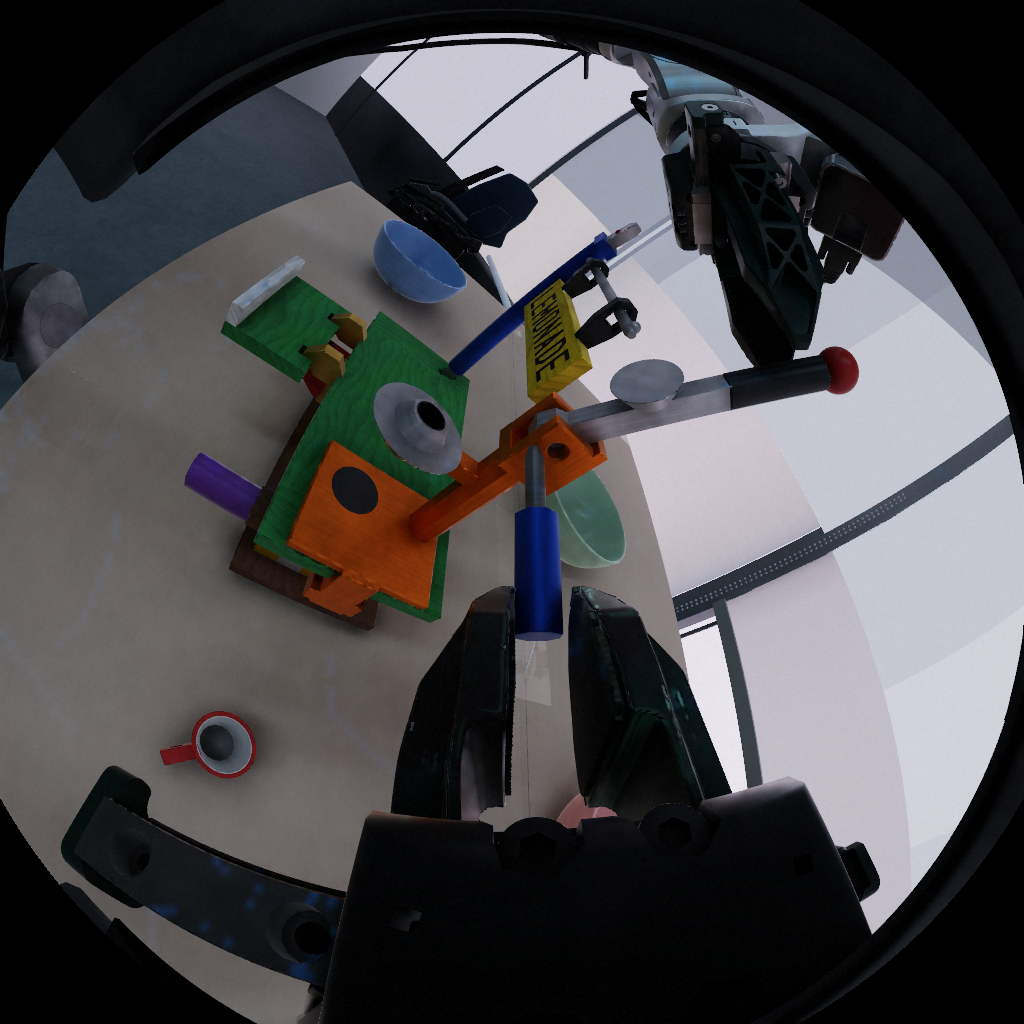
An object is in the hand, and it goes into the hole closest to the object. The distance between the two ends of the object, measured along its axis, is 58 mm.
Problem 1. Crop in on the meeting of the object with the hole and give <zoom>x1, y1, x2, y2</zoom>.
<zoom>450, 390, 600, 540</zoom>
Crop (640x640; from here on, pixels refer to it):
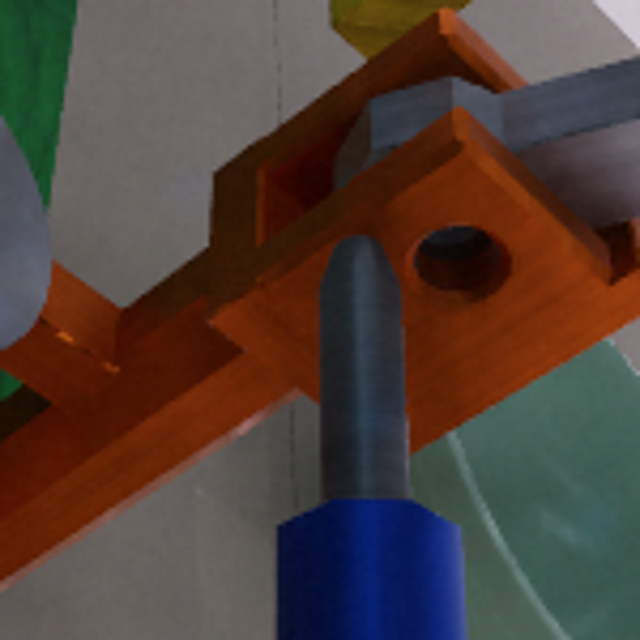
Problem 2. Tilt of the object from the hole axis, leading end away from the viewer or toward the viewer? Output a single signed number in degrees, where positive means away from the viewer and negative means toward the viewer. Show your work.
If it were straight, the object would be seen about 42° from end-on
It's seen about 52° from end-on
Its back end leans 52 - 42 = 10° away from the viewer, so its leading end points toward the viewer
So: -10
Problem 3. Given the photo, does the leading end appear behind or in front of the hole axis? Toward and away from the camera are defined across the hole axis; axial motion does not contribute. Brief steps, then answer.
Leading end at [358, 248], hole at [457, 264]
Gap along the axis ≈ 0.9 mm
Pushed straight in, it lands at [358, 240]
Its miss has a component of 31.4 px toward the viewer
Scale that way ≈ 9.94 px/mm
Offset = 31.4 / 9.94 = 3.2 mm
So: in front
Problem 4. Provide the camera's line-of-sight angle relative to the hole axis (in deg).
43°
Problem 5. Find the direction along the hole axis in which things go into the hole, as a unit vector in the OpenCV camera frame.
[0.01, -0.78, 0.63]
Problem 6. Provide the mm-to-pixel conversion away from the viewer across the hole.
9.8
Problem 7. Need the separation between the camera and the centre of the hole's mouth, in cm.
13.0 cm
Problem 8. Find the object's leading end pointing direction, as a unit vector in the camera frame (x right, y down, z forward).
[0.01, -0.88, 0.48]
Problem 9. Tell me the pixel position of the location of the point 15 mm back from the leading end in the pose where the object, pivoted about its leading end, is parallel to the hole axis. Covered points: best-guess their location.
[364, 396]
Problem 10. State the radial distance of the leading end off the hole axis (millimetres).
7.9 mm
